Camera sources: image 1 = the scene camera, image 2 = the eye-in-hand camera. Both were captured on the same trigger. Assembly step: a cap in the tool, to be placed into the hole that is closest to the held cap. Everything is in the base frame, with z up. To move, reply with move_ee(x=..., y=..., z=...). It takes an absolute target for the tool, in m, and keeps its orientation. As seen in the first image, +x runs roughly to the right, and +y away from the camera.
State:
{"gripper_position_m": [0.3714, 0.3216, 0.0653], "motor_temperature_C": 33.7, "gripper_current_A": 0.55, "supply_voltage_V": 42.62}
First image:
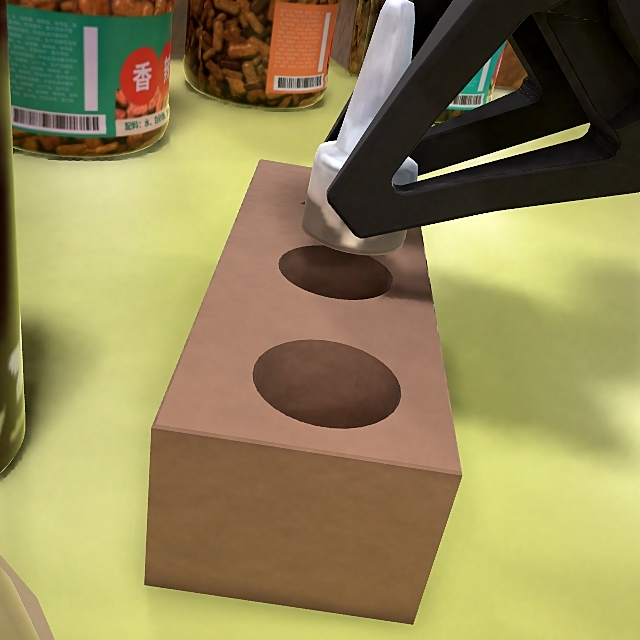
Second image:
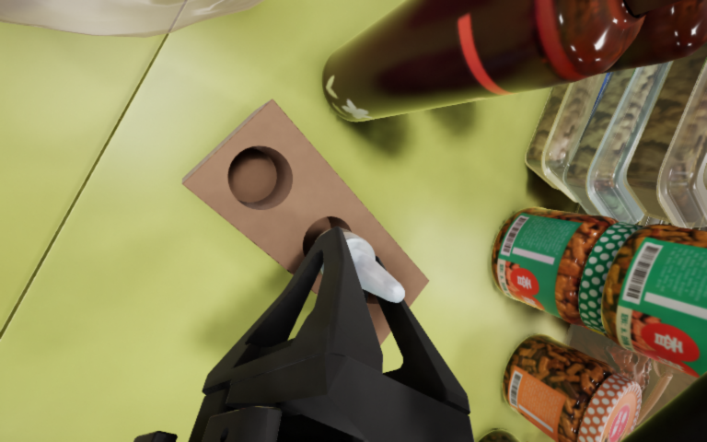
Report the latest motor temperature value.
33.7 C
